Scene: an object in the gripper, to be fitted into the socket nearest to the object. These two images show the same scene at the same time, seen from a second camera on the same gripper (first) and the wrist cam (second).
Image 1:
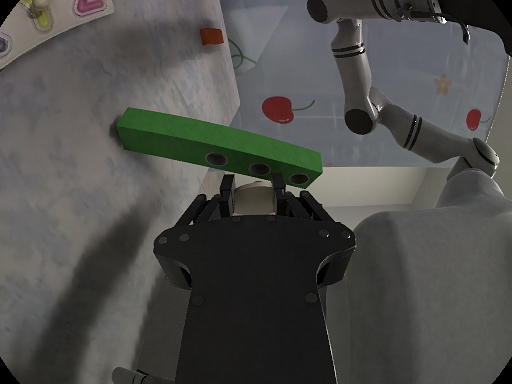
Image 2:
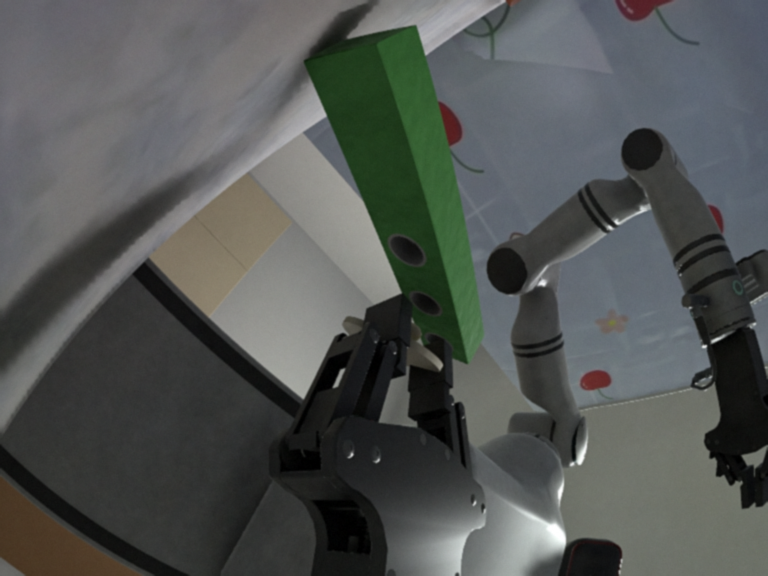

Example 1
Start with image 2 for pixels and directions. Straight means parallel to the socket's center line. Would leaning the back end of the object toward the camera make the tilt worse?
No
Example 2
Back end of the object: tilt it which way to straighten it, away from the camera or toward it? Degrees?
Toward the camera, 4°
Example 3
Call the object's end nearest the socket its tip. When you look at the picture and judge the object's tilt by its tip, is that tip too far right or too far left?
The tip is too far left.
